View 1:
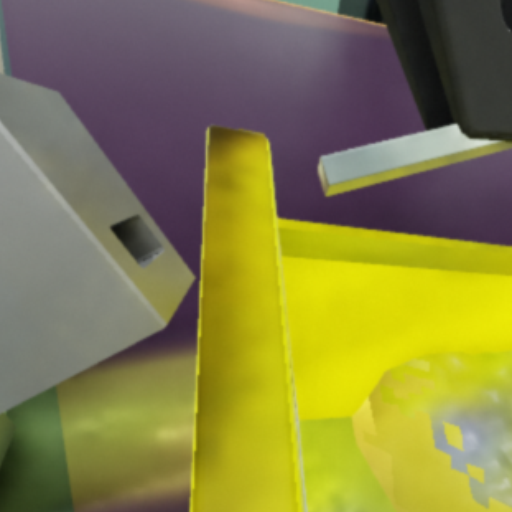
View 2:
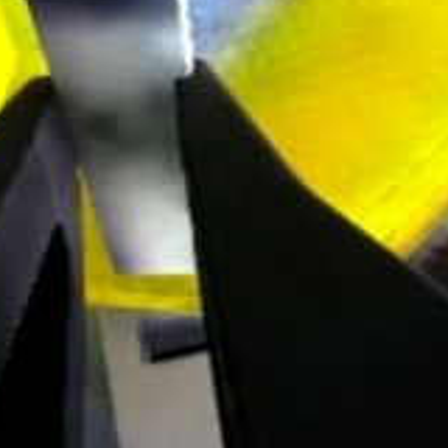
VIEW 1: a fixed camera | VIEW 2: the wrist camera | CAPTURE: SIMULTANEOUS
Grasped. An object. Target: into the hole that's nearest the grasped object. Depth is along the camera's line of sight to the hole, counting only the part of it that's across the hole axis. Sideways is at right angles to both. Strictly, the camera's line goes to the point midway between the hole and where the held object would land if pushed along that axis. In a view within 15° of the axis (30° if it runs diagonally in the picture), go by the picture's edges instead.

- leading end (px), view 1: (323,178)
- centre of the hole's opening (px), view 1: (140,239)
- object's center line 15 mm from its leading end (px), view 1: (404,157)
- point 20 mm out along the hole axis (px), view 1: (254,183)
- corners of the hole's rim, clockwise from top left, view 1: (108,226), (138,214), (165,249), (142,269)
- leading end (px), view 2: (165,257)
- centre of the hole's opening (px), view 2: (187,332)
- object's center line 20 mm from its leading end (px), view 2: (148,178)
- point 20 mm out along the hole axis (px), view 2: (181,305)
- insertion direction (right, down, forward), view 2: [0.04, 0.47, 0.88]
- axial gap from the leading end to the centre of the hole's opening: 30 mm
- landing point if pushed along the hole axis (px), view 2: (176,306)
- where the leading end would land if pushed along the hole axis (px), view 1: (159,261)
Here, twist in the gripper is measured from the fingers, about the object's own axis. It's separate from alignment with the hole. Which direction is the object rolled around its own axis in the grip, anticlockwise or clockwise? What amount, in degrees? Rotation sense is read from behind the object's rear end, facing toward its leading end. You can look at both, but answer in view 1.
6.1 degrees clockwise
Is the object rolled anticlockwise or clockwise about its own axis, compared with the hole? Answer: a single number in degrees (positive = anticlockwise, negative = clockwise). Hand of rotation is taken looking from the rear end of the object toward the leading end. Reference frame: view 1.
-12.2
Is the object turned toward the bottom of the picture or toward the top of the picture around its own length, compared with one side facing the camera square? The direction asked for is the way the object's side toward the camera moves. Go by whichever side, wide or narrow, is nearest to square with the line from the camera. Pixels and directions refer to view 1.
up
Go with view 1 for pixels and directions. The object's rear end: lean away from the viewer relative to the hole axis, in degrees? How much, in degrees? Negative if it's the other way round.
0.6
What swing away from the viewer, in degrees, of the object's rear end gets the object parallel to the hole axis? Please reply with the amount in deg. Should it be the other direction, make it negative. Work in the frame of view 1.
-0.6
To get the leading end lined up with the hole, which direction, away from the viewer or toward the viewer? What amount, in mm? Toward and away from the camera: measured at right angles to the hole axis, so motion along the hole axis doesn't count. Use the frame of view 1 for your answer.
1 mm toward
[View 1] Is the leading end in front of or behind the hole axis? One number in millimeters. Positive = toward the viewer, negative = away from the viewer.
-1
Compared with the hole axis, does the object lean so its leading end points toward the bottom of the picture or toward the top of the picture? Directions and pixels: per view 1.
up
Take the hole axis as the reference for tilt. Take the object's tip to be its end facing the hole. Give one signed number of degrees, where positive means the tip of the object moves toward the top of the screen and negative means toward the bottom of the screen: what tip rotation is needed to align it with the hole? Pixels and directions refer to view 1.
-11.6
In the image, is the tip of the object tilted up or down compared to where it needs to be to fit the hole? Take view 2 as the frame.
down
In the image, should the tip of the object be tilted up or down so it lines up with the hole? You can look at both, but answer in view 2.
up
